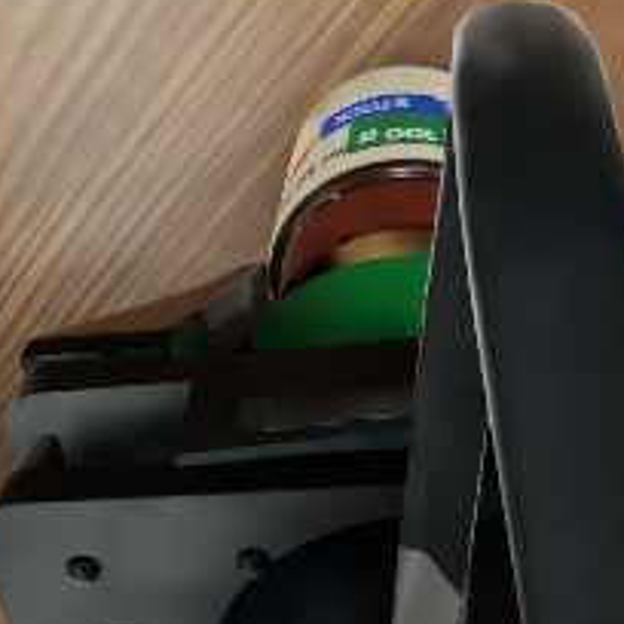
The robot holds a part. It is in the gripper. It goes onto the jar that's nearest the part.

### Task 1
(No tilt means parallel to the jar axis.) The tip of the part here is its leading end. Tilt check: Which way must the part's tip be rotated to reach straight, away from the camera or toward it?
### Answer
The tip must be rotated 13.4° away from the camera.

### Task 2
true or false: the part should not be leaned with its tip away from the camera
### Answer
false

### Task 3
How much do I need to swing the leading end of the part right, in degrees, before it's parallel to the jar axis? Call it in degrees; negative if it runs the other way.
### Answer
0.3

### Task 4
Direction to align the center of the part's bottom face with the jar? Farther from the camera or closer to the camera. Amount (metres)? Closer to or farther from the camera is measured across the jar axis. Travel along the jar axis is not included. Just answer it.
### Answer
0.0005 m farther

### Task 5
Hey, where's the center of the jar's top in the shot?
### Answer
[409, 338]

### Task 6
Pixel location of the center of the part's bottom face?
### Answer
[414, 365]

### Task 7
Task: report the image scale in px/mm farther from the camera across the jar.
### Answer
3.6

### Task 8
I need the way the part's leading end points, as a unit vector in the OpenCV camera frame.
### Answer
[-0.02, -0.72, 0.69]

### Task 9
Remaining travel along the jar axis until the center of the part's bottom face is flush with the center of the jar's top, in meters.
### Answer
0.0095 m

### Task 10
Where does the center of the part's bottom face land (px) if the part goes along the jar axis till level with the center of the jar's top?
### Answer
[413, 336]
